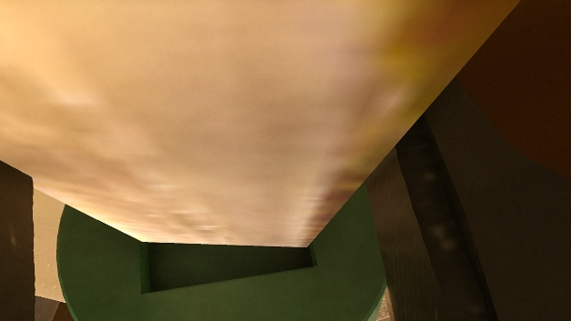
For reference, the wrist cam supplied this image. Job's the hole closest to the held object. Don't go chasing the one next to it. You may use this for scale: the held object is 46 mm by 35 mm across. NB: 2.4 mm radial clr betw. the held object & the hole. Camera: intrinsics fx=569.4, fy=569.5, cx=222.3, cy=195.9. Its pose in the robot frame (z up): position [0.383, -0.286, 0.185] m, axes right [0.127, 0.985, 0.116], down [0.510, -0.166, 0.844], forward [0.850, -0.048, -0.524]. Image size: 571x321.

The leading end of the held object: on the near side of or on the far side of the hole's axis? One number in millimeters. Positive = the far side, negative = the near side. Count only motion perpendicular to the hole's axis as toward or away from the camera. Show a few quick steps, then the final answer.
Leading end at (226, 183), hole at (220, 219)
Gap along the axis ≈ 13.8 mm
Pushed straight in, it lands at (231, 207)
Its miss has a component of 9.1 px to the far side
Scale that way ≈ 2.85 px/mm
Offset = 9.1 / 2.85 = 3.2 mm
So: 3.2
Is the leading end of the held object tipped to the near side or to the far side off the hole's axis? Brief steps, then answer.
If it were straight, the held object would be seen about 33° from end-on
It's seen about 12° from end-on
Its back end leans 33 - 12 = 21° to the near side, so its leading end points to the far side
So: Far side
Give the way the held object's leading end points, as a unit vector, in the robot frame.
[0.93, -0.01, -0.36]
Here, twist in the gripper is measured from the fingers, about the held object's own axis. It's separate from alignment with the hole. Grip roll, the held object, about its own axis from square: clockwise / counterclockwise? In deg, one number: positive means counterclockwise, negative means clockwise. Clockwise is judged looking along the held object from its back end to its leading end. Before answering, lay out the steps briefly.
Across its leading end, its midline runs from (146, 181) to (307, 185)
Square in the fingers, that would run from (146, 194) to (306, 171)
So it's rolled about 10° clockwise
So: -10
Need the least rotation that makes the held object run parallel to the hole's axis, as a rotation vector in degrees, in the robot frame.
[0, -21, 1]
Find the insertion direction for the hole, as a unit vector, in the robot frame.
[1.00, 0.00, 0.00]
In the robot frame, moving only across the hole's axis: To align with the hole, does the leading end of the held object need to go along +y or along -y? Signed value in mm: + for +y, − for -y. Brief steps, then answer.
Move right ≈ -4.1 mm, along [0.00, 1.00, -0.09]
Move to the far side ≈ -3.2 mm, along [0.00, -0.09, -1.00]
y: -4.1 × 1.0 + -3.2 × -0.09 = -3.8 mm
So: -3.8
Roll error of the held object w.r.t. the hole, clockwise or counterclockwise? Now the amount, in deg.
Clockwise, 11°
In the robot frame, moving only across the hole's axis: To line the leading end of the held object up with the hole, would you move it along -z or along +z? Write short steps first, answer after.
Move right ≈ -4.1 mm, along [0.00, 1.00, -0.09]
Move to the far side ≈ -3.2 mm, along [0.00, -0.09, -1.00]
z: -4.1 × -0.09 + -3.2 × -1.0 = 3.6 mm
So: +z
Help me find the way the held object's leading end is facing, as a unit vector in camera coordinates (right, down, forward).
[0.07, 0.18, 0.98]
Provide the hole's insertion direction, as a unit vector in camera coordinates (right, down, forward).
[0.13, 0.51, 0.85]
